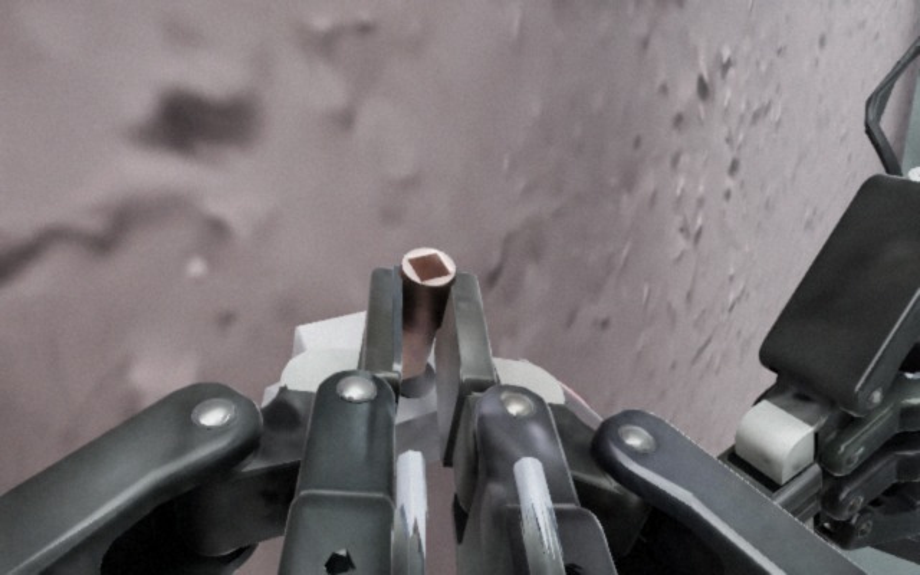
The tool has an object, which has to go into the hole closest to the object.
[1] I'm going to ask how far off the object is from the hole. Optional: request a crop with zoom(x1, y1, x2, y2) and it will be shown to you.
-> zoom(300, 230, 530, 460)
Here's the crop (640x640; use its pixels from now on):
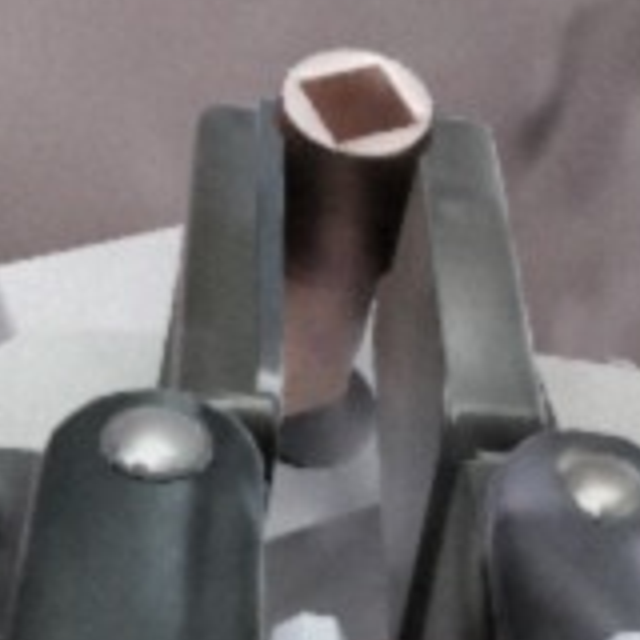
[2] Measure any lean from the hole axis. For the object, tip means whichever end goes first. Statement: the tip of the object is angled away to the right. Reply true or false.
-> true
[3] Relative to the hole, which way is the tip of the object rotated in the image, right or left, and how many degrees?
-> Right, 6 degrees
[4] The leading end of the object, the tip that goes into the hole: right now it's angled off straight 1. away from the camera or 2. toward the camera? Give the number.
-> 2
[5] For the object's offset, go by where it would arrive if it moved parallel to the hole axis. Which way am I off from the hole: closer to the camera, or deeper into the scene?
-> Closer to the camera.
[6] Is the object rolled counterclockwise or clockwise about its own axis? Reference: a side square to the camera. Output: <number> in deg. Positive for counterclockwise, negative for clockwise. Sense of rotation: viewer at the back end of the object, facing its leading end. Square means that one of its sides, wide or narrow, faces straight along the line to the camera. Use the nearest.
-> 34
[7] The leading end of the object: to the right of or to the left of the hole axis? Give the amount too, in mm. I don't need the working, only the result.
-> 1 mm left
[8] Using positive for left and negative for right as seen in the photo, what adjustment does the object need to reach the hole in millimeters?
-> -1 mm
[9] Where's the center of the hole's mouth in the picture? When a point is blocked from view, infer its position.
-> (306, 405)
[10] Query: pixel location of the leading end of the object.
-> (299, 382)
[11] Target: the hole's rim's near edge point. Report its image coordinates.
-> (283, 463)
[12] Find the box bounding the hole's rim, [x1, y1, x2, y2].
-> [235, 343, 376, 469]
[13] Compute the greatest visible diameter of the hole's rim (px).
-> 144
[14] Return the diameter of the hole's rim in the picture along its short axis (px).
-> 122
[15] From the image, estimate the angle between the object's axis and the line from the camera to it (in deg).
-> 38
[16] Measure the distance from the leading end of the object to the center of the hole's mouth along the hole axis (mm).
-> 7
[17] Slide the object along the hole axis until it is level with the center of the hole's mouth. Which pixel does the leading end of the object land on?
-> (282, 424)
